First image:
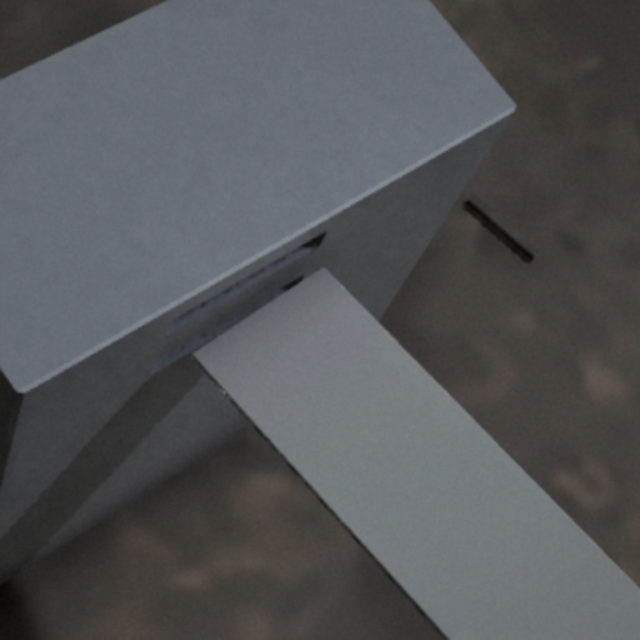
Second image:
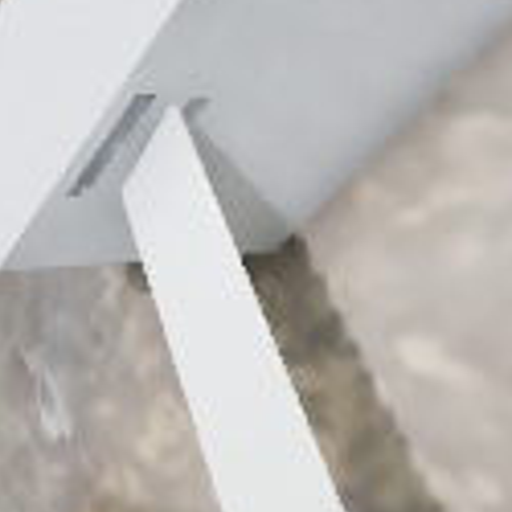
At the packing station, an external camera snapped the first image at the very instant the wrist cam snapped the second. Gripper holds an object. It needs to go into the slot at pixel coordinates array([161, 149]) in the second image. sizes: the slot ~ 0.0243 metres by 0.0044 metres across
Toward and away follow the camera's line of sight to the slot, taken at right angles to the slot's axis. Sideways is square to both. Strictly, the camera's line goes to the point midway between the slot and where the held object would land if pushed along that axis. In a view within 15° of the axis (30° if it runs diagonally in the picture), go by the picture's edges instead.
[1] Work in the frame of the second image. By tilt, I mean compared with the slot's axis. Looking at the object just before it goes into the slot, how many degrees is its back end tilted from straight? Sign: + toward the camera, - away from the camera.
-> +12°
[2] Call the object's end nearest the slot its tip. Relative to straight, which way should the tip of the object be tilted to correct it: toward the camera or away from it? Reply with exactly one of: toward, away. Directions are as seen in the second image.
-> toward
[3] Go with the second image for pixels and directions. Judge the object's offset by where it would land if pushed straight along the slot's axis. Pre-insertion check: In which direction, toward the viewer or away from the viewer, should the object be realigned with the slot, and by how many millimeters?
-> Away from the viewer, 6.0 mm
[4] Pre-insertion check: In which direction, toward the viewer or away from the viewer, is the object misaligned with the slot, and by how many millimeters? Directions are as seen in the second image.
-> Toward the viewer, 6.0 mm
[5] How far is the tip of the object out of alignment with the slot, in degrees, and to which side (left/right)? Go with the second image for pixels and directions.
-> 10 degrees, right
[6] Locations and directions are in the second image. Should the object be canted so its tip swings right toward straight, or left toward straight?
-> Left
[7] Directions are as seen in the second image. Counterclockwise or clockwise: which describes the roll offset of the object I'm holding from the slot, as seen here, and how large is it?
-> Counterclockwise, 8°.
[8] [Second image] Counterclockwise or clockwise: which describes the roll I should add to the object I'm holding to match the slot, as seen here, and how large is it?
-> Clockwise, 8°.
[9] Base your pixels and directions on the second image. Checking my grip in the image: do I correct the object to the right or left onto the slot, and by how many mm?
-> Right, 2.2 mm
